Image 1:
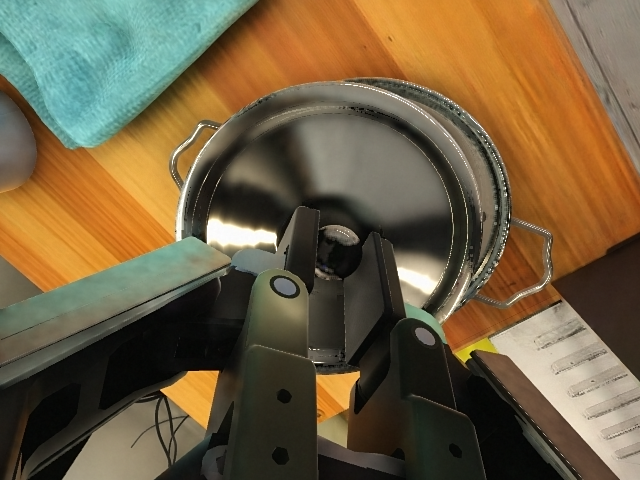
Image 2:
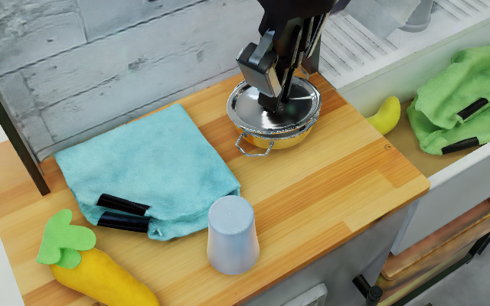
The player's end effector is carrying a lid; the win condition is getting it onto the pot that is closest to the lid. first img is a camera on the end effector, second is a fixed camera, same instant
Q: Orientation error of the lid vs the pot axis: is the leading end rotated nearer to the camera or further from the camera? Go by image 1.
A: further

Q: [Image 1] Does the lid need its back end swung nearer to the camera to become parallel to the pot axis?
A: no

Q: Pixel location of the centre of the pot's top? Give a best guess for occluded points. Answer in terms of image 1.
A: (364, 228)

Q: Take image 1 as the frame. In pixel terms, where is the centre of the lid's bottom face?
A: (331, 241)

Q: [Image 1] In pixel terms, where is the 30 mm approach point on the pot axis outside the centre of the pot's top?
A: (365, 270)

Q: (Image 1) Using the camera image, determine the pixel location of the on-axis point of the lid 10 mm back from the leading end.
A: (333, 252)

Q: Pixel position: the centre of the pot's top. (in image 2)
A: (274, 103)

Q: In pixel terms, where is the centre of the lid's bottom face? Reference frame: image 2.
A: (273, 104)

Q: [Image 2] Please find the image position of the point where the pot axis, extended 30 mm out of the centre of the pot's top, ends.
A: (275, 83)

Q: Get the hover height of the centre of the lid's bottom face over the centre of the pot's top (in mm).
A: 11.4

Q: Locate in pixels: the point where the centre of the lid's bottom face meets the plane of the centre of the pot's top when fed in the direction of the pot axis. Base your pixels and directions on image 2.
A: (273, 111)

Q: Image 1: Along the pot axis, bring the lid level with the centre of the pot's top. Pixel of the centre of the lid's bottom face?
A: (332, 227)

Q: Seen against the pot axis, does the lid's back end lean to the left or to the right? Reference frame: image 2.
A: left

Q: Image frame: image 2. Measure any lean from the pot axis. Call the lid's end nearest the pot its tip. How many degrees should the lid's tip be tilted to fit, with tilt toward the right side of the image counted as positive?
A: -7°
